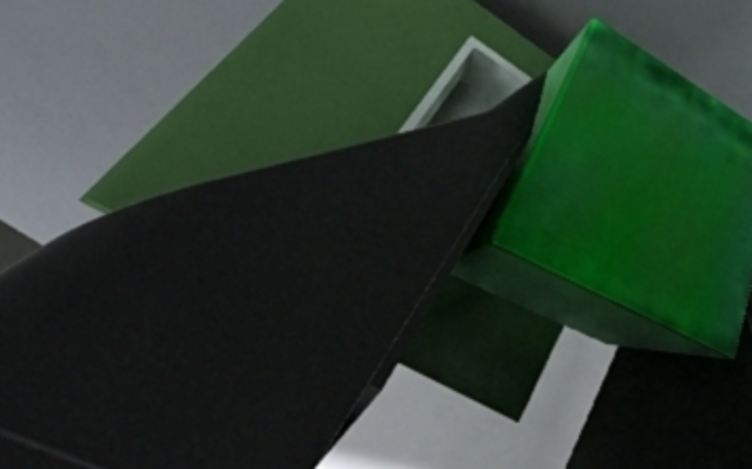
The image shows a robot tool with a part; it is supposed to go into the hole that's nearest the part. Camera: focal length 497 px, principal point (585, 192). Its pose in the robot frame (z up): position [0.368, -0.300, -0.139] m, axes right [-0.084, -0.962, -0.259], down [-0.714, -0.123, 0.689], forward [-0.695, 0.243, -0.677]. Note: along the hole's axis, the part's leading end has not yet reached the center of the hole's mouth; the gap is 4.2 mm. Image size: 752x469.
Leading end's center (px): (560, 226)
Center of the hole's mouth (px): (508, 160)
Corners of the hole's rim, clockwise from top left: (474, 46), (614, 145), (544, 281), (375, 180)
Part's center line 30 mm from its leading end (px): (631, 197)
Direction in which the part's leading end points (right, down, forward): [-0.43, 0.21, 0.88]
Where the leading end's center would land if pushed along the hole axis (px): (553, 229)

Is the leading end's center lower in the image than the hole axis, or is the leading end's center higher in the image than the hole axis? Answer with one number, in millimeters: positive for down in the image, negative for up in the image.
14.6

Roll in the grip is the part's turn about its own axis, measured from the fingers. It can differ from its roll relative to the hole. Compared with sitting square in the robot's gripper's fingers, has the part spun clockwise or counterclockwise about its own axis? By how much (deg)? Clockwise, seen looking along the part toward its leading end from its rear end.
Counterclockwise, 6°

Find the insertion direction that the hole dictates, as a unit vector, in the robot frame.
[-0.74, 0.59, -0.32]

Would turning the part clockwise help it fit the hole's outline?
Yes.

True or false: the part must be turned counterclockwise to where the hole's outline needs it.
False
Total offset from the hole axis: 18.2 mm
